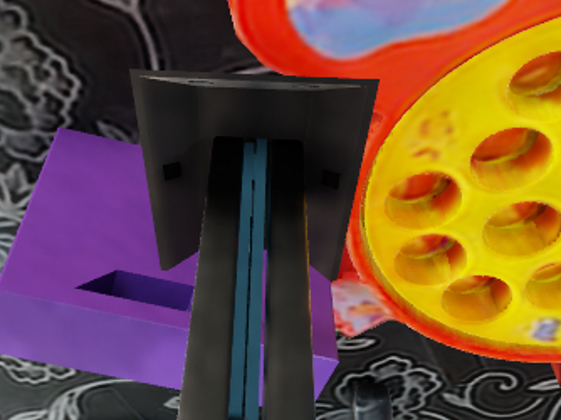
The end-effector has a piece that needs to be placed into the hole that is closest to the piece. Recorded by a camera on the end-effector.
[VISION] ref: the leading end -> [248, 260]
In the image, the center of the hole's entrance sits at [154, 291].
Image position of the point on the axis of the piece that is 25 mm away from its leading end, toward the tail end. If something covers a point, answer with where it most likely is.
[250, 199]
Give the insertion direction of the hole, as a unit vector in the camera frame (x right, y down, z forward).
[-0.24, 0.79, 0.57]
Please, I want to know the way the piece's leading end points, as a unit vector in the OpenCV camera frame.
[0.03, 0.68, 0.73]
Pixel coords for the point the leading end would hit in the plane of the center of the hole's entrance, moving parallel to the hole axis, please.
[219, 330]
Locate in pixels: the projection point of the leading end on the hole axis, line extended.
[176, 219]
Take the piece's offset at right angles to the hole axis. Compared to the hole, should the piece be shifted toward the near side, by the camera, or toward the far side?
Toward the far side, 4.4 mm.
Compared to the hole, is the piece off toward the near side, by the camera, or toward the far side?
Toward the near side, 4.4 mm.
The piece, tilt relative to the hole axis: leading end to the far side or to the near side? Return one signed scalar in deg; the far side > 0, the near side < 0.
15
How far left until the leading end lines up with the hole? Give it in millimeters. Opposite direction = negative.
19.7
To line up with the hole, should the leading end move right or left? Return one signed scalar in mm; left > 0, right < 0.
19.7
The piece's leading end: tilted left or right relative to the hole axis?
right
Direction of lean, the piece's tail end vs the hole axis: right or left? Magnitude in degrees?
left, 12°
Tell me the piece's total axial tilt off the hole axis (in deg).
19°
